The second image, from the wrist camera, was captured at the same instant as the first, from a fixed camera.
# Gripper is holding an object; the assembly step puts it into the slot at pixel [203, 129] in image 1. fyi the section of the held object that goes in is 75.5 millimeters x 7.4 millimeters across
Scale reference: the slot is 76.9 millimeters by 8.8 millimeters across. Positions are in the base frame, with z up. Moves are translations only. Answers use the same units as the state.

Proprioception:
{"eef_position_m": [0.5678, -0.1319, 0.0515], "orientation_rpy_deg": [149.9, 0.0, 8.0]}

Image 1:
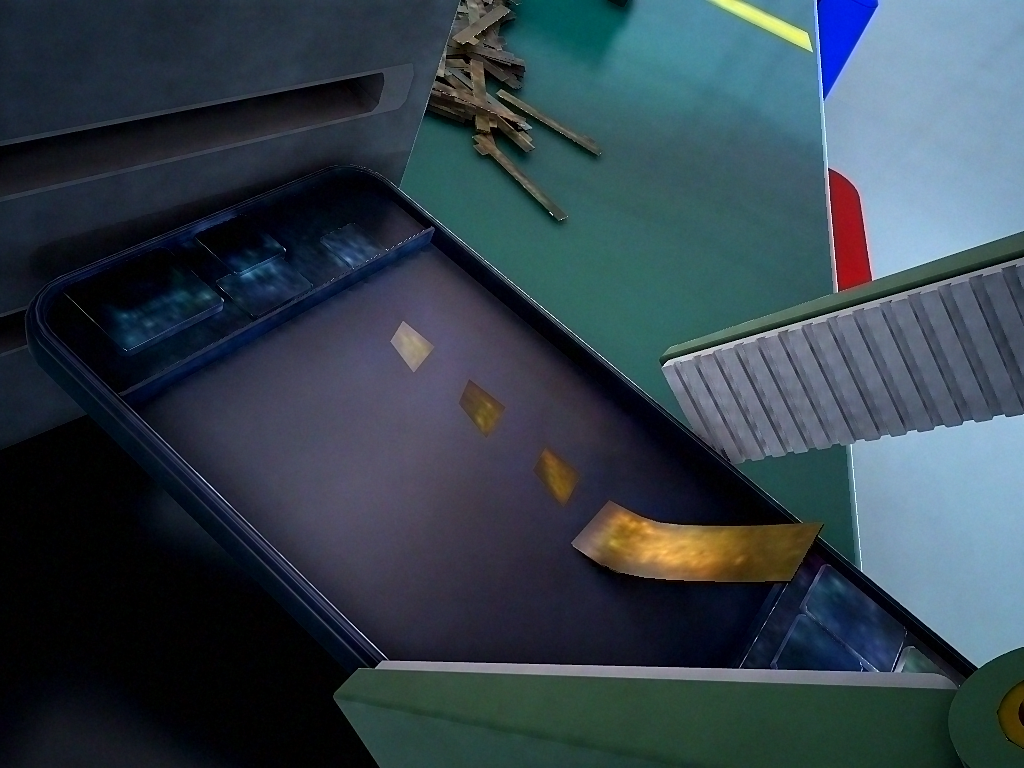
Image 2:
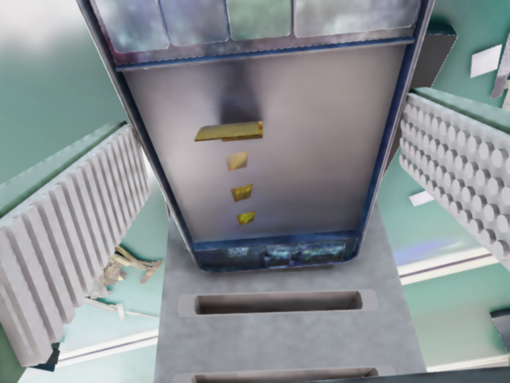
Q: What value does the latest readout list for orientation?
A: [149.9, 0.0, 8.0]
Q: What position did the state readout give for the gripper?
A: [0.5678, -0.1319, 0.0515]
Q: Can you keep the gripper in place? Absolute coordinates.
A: [0.5678, -0.1319, 0.0515]
